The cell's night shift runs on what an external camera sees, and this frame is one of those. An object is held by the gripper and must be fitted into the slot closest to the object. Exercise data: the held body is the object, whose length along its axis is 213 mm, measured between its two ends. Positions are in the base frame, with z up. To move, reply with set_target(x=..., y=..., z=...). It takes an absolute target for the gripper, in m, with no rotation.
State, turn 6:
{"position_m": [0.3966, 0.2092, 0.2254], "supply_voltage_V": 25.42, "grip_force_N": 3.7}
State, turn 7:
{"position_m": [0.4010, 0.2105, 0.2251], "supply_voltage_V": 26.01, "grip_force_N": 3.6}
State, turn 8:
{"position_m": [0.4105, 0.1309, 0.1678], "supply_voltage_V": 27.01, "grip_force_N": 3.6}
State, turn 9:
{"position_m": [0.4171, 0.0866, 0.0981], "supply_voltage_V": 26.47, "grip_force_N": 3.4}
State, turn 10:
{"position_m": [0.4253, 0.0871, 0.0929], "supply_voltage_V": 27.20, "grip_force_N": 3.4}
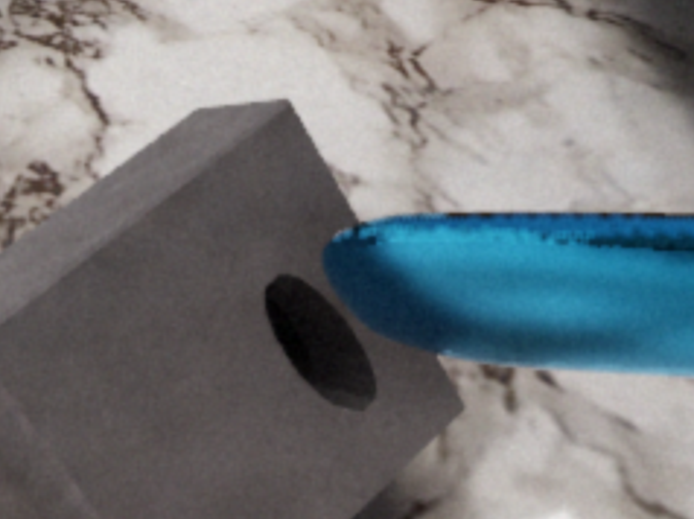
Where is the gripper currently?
[0.4253, 0.0871, 0.0929]
